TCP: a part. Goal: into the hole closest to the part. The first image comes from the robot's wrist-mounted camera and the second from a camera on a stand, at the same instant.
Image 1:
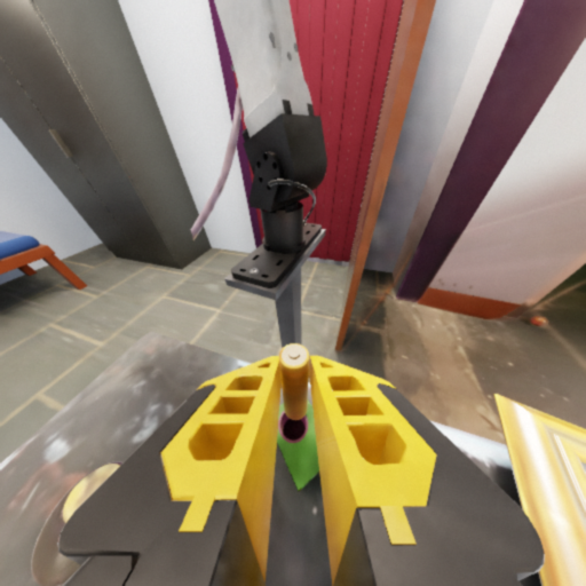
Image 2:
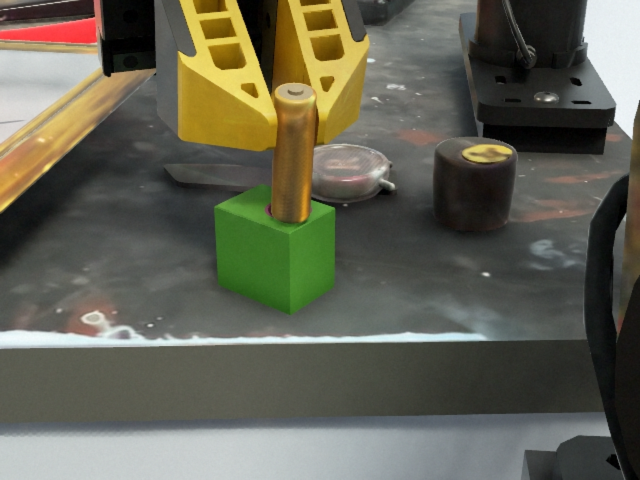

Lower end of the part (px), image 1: x=295, y=407
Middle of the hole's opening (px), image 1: x=293, y=423
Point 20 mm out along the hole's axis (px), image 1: x=291, y=413
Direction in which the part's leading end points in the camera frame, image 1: [0.02, 0.85, 0.53]
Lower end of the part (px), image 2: x=290, y=213
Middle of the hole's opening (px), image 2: x=288, y=209
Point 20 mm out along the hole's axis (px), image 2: x=287, y=159
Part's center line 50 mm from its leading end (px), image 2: x=295, y=89
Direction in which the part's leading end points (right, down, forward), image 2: [-0.05, 0.80, 0.60]
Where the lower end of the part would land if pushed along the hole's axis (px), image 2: x=290, y=218
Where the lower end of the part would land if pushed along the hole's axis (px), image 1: x=295, y=408

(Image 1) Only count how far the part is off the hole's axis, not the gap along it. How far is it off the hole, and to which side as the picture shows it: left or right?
2 mm to the right

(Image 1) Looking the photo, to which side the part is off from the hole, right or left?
Right

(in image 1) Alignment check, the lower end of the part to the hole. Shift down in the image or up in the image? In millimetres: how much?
Down, 8 mm

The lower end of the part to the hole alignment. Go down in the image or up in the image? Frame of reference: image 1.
Down

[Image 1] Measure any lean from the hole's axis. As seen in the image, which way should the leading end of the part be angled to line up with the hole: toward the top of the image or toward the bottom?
top

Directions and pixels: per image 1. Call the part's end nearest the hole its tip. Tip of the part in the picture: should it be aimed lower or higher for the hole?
higher

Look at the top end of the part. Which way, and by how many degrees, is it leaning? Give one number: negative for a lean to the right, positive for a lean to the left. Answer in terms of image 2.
-2.4°

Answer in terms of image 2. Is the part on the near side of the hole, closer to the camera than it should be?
Yes

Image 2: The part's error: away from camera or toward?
Toward the camera.
